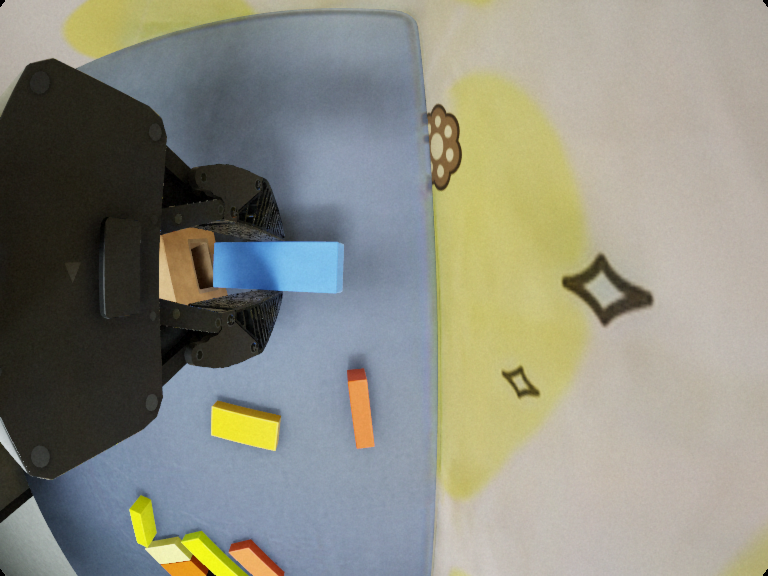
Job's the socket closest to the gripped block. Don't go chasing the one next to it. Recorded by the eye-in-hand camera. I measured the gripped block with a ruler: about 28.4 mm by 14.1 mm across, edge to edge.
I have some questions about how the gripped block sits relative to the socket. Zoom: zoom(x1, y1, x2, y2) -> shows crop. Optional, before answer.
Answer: zoom(130, 170, 360, 400)
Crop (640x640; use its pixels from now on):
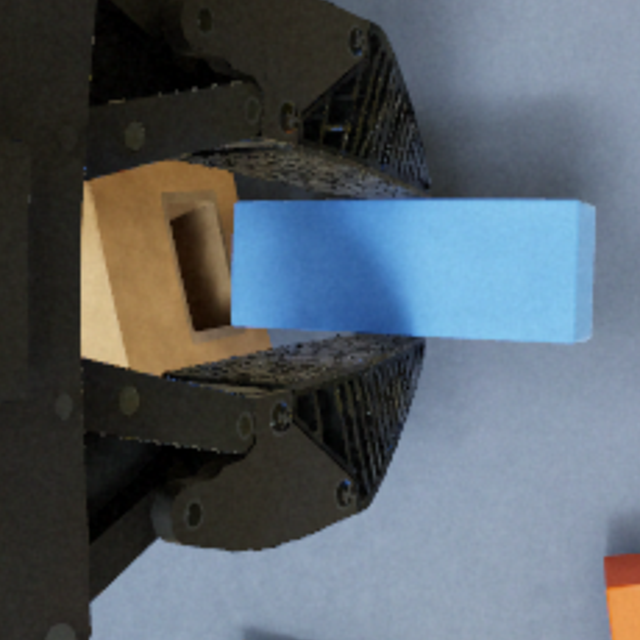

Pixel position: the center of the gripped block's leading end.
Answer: (248, 264)

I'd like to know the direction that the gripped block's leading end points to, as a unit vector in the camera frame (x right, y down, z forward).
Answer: [-0.99, -0.04, 0.13]

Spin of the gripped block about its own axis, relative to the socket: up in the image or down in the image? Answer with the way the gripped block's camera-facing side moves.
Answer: Up

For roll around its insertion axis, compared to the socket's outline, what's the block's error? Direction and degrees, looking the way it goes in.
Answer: Clockwise 5°

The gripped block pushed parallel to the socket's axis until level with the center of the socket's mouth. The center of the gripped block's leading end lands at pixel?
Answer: (231, 270)

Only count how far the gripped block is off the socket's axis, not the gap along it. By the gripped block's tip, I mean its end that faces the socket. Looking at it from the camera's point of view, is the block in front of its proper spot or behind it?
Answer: behind

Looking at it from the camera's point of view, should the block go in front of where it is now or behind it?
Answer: front

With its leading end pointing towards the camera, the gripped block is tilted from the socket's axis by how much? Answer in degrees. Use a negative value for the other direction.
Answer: 5

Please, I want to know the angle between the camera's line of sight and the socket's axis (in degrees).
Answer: 44

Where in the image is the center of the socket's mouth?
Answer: (203, 264)

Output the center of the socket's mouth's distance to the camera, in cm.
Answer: 22.1 cm

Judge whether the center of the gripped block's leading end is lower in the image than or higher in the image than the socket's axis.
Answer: Lower

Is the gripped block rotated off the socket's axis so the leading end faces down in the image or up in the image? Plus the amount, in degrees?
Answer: 17° up

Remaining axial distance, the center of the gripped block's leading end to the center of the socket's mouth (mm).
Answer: 6.3 mm
